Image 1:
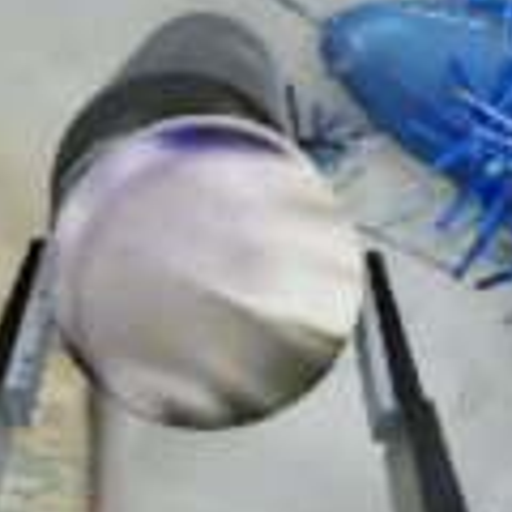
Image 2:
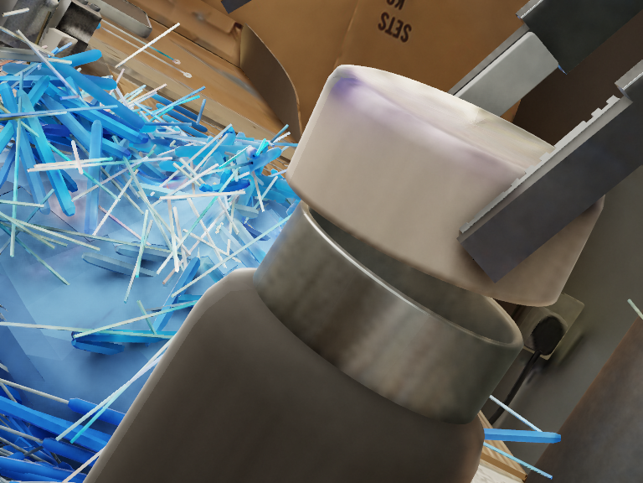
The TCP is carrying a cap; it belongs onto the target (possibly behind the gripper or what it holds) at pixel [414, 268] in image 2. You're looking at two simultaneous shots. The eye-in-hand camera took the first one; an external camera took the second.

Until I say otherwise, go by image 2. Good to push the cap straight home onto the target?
No. Swing the cap's tail end 8 degrees right and 2 degrees away from the camera, pivoting on its leading end. Shift the cap 3.0 mm right and 10.7 mm toward the camera. Then slide it straight on.
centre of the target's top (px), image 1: [164, 240]
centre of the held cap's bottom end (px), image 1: [206, 254]
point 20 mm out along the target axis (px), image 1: [155, 273]
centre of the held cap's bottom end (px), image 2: [421, 233]
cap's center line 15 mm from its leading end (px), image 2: [449, 174]
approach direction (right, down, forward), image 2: [-0.53, 0.82, 0.21]
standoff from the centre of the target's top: 5.6 mm
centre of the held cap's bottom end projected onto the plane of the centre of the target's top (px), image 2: [408, 253]
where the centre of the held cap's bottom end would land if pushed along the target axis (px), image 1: [207, 245]
